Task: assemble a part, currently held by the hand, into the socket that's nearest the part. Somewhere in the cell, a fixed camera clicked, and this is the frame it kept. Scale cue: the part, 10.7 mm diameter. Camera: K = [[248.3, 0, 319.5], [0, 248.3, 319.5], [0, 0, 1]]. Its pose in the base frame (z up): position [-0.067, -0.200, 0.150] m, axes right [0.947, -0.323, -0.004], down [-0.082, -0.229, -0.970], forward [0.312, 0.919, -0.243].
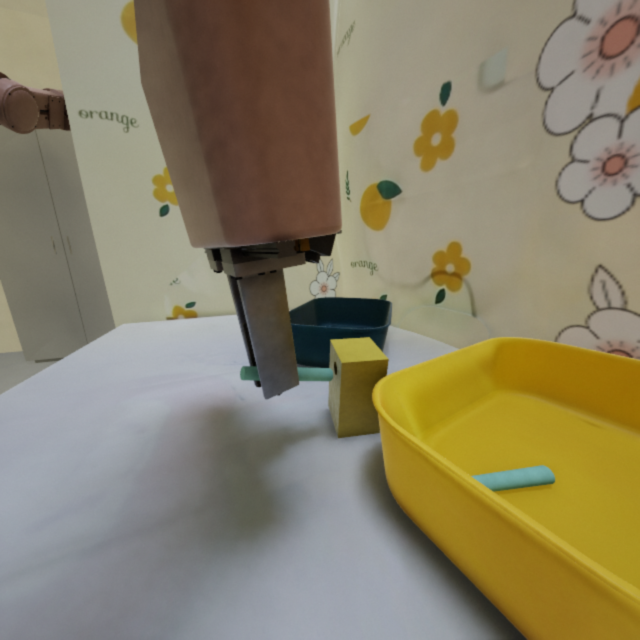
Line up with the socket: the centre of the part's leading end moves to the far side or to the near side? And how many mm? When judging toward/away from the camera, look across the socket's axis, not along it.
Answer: Can't tell exactly from this view: somewhere between 3.0 mm to the near side and 14.0 mm to the far side. A closer look or another angle would help.
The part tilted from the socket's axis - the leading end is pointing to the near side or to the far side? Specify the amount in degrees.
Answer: Far side, 27 degrees
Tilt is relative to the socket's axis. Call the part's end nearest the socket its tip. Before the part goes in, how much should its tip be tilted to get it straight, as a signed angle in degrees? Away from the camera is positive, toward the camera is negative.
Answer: -27°
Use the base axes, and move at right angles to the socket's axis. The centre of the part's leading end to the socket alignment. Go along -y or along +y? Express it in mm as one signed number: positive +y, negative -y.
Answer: 3.4
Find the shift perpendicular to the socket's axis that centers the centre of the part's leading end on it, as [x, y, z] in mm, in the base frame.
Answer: [0.5, 3.4, 3.7]
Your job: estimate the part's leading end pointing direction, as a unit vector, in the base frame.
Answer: [0.93, 0.23, -0.28]
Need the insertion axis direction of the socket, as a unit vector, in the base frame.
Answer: [0.99, -0.16, 0.00]
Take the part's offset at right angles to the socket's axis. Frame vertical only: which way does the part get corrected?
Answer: Toward the top
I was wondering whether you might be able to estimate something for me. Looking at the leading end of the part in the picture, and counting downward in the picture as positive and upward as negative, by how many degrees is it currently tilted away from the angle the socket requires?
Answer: +5°
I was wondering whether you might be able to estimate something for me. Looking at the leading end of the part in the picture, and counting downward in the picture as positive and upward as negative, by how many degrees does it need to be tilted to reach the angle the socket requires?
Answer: -5°
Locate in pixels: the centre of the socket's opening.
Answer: (335, 368)
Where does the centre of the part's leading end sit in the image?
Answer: (329, 374)
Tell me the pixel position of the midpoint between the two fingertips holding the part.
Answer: (276, 384)
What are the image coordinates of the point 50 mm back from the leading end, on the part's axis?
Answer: (274, 373)
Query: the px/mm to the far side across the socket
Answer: 0.3
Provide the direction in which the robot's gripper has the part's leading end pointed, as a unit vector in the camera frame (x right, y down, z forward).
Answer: [0.81, 0.14, 0.57]
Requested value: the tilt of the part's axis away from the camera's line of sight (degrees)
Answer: 52 degrees
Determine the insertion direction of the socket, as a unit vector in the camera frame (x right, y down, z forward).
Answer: [0.99, -0.05, 0.17]
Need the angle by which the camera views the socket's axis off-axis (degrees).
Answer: 78 degrees
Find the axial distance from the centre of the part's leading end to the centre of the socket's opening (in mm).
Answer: 5.8 mm
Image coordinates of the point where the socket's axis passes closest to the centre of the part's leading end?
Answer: (328, 368)
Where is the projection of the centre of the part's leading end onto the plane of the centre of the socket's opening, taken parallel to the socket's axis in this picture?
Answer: (336, 374)
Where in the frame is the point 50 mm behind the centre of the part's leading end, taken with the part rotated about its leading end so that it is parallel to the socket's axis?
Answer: (267, 379)
